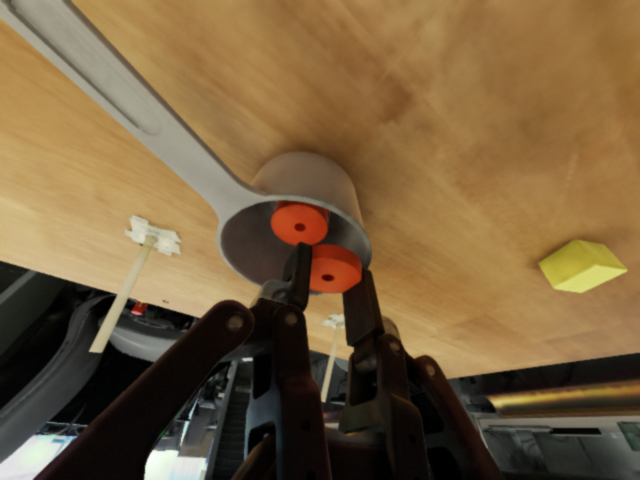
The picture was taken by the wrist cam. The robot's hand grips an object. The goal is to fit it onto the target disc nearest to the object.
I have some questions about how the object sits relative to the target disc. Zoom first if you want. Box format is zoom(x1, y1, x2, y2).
zoom(260, 140, 450, 330)
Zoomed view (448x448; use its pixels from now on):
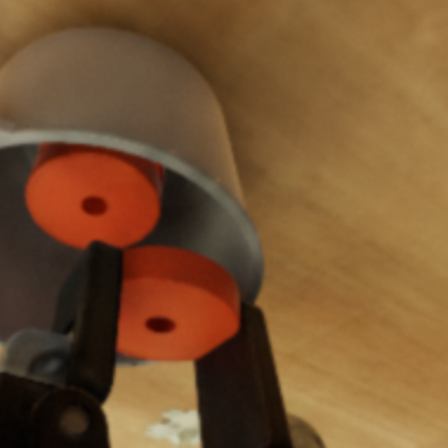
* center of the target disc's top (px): [92, 207]
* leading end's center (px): [161, 290]
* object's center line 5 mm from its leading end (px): [160, 308]
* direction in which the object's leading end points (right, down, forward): [0.10, -0.76, 0.64]
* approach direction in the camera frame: [0.06, -0.73, 0.68]
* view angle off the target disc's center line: 44.6°
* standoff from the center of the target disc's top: 24.9 mm
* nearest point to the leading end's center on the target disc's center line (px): [80, 278]
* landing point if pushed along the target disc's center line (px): [164, 219]
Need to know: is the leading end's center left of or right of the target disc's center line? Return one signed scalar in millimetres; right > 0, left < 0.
+20.2
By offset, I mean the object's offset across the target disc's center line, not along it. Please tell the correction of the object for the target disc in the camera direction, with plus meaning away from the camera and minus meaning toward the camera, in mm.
-1.7 mm
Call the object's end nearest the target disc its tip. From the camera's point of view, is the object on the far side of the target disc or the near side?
The far side
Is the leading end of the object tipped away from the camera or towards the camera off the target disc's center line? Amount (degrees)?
3.4° towards
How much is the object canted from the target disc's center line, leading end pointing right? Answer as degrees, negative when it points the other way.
+2.3
